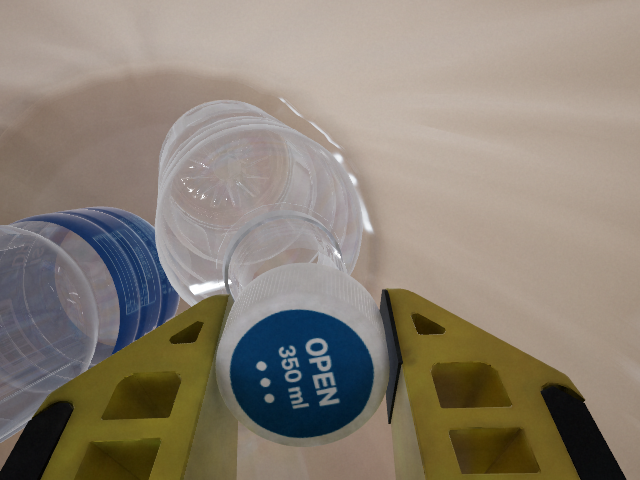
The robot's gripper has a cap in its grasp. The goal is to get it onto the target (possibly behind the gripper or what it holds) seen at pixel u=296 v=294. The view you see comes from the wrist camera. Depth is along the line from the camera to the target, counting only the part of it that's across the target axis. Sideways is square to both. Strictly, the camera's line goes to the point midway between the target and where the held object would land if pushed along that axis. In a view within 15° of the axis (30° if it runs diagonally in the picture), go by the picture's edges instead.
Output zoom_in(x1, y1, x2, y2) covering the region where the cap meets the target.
zoom_in(140, 190, 430, 480)
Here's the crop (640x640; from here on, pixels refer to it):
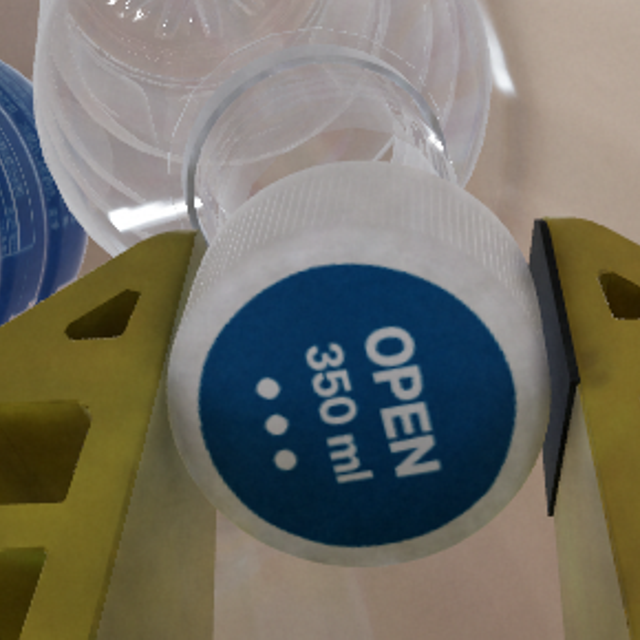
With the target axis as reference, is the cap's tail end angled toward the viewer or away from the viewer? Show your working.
Leading end at (364, 323)
10 mm back along its center line: (360, 379)
If it were straight, that would be at (393, 380)
The difference has a component of 14.0 px toward the viewer
At about 10.59 px/mm, that's 14.0 / 10.59 = 1.3 mm
Its tail end leans asin(1.3 / 10) = 7° that way, so its leading end points away from the viewer
Final answer: toward
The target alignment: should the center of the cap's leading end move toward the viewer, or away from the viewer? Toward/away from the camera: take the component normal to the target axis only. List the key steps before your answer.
Leading end at (364, 323), target at (346, 230)
Gap along the axis ≈ 20.2 mm
Pushed straight on, it lands at (319, 232)
Its miss has a component of 11.0 px toward the viewer
Scale that way ≈ 8.72 px/mm
Offset = 11.0 / 8.72 = 1.3 mm
Final answer: away
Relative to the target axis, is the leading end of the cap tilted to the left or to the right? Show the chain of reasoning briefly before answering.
Leading end at (364, 323)
10 mm back along its center line: (360, 379)
If it were straight, that would be at (393, 380)
The difference has a component of 29.0 px to the left
At about 12.53 px/mm, that's 29.0 / 12.53 = 2.3 mm
Its tail end leans asin(2.3 / 10) = 13° that way, so its leading end points to the right
Final answer: right
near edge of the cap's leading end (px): (292, 172)
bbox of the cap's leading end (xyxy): [191, 159, 537, 473]
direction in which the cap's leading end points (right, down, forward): [0.01, -0.29, 0.96]
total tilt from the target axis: 15°
